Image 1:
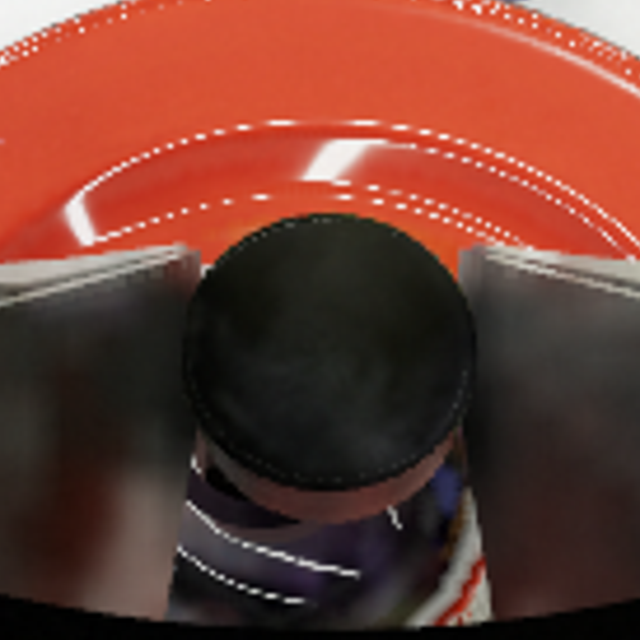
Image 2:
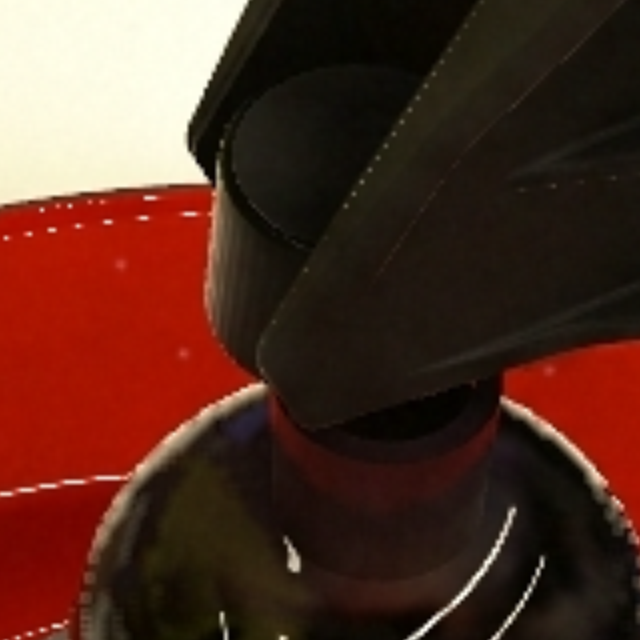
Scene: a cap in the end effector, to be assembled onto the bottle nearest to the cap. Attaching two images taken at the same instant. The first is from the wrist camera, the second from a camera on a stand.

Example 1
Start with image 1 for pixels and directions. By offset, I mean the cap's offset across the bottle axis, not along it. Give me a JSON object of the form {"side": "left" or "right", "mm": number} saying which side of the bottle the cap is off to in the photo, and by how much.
{"side": "right", "mm": 7.0}

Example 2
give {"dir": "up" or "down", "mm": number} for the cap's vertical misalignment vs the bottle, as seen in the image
{"dir": "up", "mm": 2.4}
